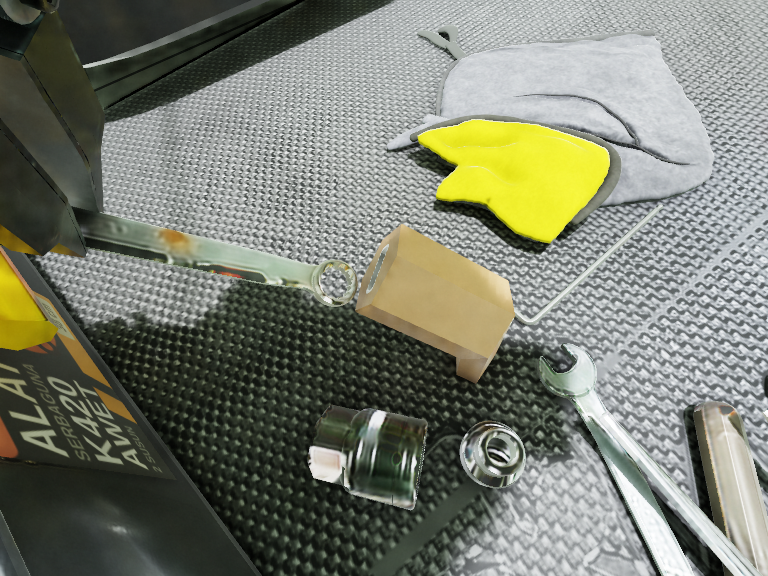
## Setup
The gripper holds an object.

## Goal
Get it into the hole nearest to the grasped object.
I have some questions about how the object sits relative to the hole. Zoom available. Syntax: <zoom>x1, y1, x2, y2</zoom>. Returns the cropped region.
<zoom>200, 150, 460, 410</zoom>
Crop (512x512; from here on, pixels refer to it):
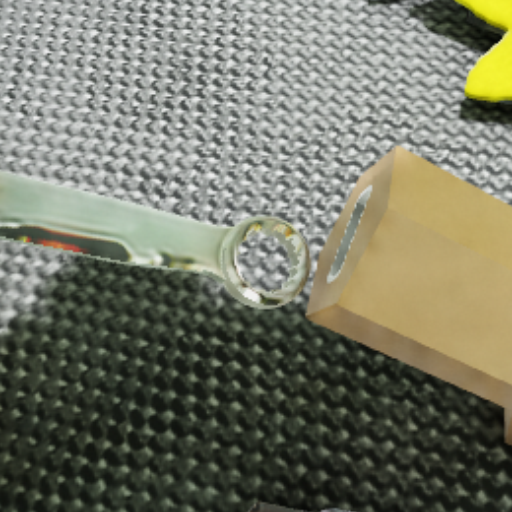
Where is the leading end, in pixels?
[307, 272]
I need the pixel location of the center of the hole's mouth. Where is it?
[349, 233]
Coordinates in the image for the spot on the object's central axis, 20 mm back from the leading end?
[196, 245]
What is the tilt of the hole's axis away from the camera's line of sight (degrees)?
77°
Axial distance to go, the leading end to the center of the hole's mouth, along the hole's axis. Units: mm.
2.8 mm
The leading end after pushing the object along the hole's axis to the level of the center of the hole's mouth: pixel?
[321, 279]
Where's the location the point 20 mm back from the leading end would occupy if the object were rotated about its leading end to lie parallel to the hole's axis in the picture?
[201, 223]
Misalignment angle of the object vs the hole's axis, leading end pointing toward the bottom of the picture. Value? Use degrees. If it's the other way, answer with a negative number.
-10
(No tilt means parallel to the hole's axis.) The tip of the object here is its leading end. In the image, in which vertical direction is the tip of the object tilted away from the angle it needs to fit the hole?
Up
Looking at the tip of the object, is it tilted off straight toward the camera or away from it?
Away
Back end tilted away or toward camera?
toward
